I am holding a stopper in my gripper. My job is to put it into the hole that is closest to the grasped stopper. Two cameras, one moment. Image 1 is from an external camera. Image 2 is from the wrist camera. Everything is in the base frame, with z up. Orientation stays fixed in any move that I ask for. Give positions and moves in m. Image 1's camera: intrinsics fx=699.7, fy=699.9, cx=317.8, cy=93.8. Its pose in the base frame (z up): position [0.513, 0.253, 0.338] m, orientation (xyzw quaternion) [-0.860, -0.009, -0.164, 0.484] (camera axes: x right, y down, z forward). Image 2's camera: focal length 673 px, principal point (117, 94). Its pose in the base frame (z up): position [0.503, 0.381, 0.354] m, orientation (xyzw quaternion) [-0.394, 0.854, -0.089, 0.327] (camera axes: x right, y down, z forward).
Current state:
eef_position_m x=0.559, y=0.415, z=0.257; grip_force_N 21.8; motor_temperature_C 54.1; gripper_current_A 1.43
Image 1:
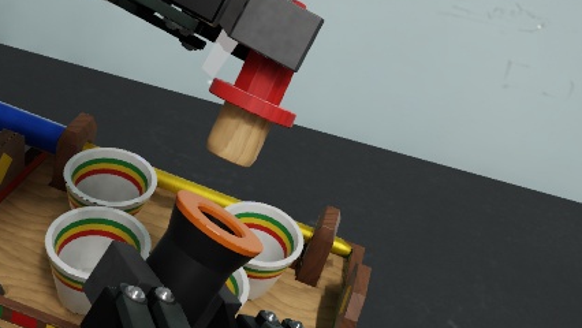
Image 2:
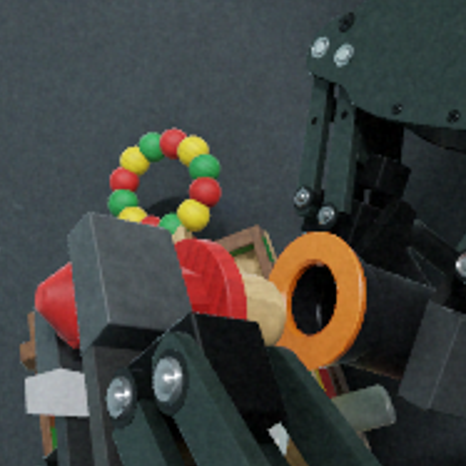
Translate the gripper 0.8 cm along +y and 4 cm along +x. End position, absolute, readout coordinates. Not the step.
x=0.599, y=0.423, z=0.257

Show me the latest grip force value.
21.8 N
